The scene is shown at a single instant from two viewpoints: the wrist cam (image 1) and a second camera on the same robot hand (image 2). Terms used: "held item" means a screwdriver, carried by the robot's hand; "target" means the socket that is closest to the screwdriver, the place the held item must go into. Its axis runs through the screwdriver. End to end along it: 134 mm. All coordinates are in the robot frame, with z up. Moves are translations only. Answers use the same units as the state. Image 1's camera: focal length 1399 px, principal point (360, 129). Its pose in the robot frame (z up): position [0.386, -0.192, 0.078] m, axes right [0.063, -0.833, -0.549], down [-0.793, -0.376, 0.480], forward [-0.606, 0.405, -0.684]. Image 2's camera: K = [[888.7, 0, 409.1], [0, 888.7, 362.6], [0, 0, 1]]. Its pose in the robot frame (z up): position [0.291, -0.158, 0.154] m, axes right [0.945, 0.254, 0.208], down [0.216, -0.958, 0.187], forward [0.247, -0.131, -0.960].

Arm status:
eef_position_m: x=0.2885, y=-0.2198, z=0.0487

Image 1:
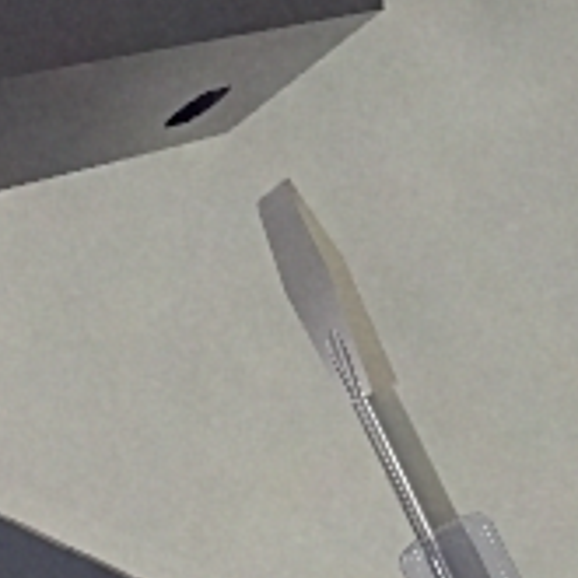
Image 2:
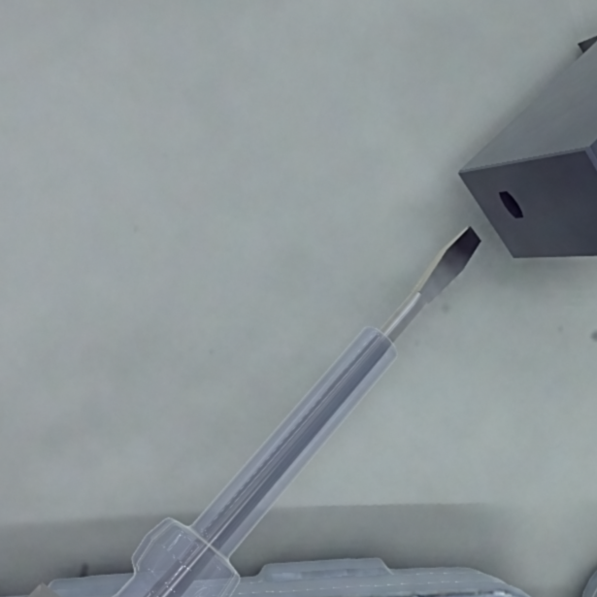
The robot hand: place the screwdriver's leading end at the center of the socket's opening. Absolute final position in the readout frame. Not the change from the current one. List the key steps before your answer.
Now at x=0.2885, y=-0.2198, z=0.0487
Move by x=0.0042, y=0.0055, z=0.0005
x: 0.2885 + 0.0042 = 0.2927
y: -0.2198 + 0.0055 = -0.2143
z: 0.0487 + 0.0005 = 0.0492
=> x=0.2927, y=-0.2143, z=0.0492
